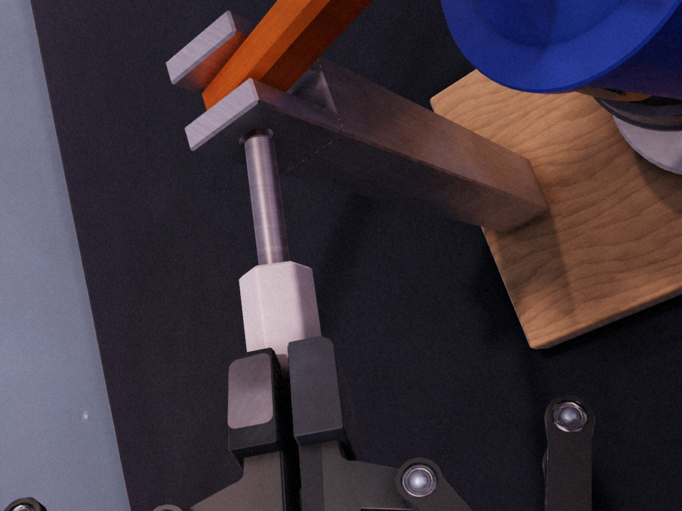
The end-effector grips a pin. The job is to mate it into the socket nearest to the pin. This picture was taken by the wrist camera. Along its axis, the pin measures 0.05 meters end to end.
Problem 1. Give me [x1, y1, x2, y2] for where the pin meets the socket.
[160, 70, 360, 270]
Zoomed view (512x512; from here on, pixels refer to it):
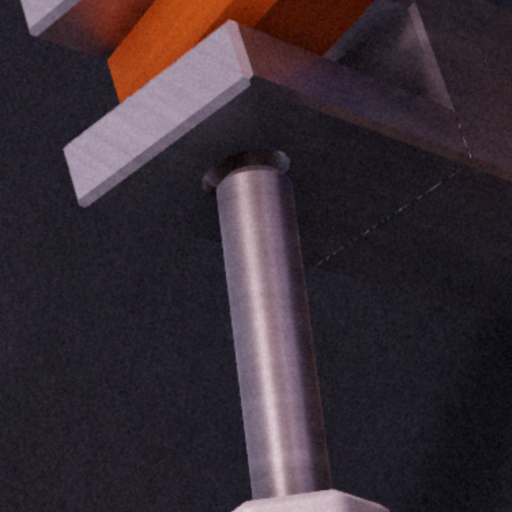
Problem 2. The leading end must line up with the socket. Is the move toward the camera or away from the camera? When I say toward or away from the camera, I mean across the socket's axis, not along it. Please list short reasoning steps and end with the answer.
Leading end at (253, 177), socket at (245, 171)
Gap along the axis ≈ 3.6 mm
Pushed straight in, it lands at (240, 138)
Its miss has a component of 33.3 px toward the camera
Scale that way ≈ 5.95 px/mm
Offset = 33.3 / 5.95 = 5.6 mm
So: away
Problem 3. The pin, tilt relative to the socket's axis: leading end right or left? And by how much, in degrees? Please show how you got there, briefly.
Leading end at (253, 177)
20 mm back along its center line: (282, 415)
If it were straight, that would be at (324, 404)
The difference has a component of 42.8 px left
At about 13.19 px/mm, that's 42.8 / 13.19 = 3.2 mm
Its tail end leans asin(3.2 / 20) = 9° that way, so its leading end points right
So: 9° right
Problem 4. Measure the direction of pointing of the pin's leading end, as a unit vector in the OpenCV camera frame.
[-0.14, -0.95, 0.29]
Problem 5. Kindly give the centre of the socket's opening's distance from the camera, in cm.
16.1 cm
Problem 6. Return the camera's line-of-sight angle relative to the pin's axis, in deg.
64
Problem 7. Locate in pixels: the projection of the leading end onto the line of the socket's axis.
(257, 209)
